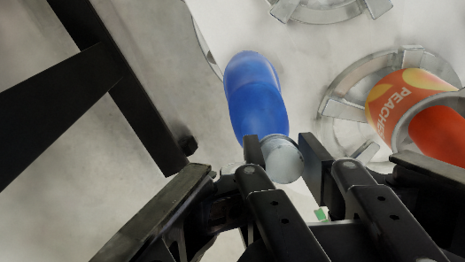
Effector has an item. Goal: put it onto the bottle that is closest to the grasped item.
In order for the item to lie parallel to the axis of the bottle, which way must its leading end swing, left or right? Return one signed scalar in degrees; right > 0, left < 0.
7
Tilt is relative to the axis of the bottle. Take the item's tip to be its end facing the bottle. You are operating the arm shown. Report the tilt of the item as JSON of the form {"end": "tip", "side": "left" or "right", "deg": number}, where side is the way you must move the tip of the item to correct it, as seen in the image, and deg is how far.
{"end": "tip", "side": "right", "deg": 7}
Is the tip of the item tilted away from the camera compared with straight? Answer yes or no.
yes
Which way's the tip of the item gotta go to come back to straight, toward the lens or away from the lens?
Toward
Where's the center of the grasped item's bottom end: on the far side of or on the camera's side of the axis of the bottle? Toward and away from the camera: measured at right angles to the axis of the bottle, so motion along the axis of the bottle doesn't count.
Camera's side
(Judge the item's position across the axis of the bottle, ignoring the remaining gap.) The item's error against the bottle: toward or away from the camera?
Toward
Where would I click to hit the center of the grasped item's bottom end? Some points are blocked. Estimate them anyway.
(275, 156)
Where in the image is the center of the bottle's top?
(263, 137)
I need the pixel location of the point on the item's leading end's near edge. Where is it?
(268, 134)
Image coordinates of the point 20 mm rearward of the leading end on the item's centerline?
(282, 163)
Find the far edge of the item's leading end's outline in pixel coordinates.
(281, 178)
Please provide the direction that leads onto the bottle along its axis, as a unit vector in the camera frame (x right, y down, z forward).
[0.05, -0.43, 0.90]
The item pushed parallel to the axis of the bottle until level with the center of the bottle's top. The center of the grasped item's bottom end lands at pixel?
(267, 128)
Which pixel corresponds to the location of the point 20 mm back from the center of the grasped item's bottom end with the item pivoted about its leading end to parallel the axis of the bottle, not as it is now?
(280, 176)
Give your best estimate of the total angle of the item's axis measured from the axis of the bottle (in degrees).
20°
